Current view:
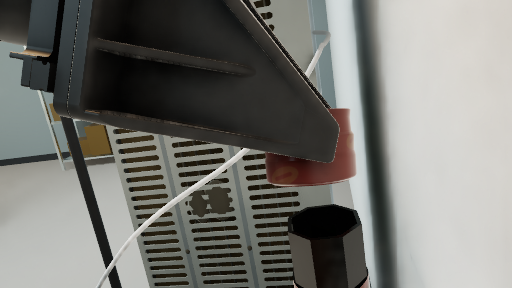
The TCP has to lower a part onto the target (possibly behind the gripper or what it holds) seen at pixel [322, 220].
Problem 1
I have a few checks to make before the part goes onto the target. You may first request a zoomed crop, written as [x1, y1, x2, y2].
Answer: [230, 108, 410, 288]
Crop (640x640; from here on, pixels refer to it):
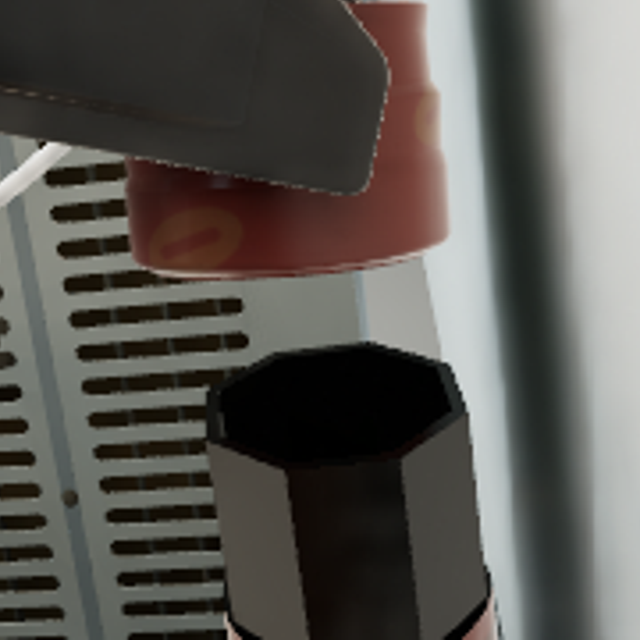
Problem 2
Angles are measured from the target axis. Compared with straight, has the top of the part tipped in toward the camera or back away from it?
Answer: It has tipped 16 degrees back away from the camera.
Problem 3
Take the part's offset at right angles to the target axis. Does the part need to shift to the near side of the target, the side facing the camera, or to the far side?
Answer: near
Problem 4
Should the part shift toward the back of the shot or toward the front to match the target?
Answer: Toward the front
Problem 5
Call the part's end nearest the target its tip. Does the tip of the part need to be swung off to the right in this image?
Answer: Yes.
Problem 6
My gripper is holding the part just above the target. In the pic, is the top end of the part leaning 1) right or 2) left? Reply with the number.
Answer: 1
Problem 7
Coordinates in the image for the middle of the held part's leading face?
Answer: [290, 260]
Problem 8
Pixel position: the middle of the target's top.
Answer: [330, 400]
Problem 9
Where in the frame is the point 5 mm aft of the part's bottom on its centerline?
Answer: [285, 211]
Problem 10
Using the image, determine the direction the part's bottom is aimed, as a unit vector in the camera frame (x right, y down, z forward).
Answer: [0.09, 1.00, 0.00]
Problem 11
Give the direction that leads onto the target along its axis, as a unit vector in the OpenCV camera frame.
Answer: [0.16, 0.95, 0.26]
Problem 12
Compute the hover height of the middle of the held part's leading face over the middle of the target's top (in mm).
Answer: 13.0 mm
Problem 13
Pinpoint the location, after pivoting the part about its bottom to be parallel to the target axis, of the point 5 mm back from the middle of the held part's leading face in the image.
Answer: [283, 214]
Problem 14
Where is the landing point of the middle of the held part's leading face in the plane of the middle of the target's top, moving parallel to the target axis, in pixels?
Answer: [305, 377]
